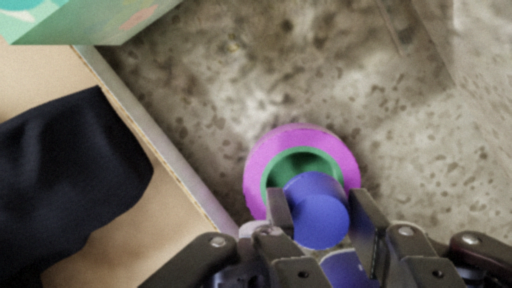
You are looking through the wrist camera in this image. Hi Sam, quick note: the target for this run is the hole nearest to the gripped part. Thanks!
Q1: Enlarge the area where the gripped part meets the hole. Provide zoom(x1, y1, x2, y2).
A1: zoom(240, 148, 380, 288)
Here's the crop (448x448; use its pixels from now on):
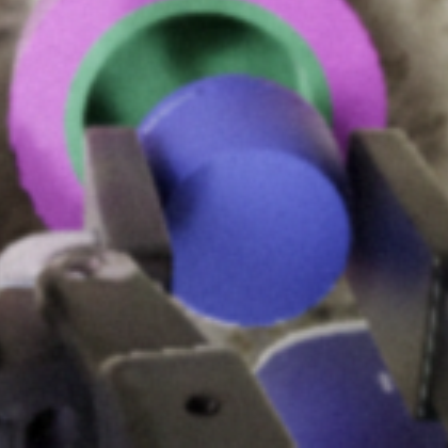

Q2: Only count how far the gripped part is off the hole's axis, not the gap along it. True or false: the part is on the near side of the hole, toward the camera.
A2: False

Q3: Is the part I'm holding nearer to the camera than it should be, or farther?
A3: It's farther than it should be.

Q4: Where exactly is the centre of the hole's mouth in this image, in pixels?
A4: (198, 123)

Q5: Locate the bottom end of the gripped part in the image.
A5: (230, 174)

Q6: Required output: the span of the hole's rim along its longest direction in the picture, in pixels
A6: 232 px

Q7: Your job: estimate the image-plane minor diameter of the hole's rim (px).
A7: 216 px

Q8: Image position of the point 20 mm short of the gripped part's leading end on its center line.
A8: (252, 234)

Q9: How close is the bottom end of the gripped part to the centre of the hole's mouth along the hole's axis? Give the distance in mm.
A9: 11.8 mm

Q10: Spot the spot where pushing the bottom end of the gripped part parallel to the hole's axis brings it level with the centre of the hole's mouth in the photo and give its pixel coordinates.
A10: (219, 144)

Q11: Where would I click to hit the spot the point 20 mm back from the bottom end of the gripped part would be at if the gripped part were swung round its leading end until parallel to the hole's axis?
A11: (252, 234)

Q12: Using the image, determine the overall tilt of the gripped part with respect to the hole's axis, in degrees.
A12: 0°
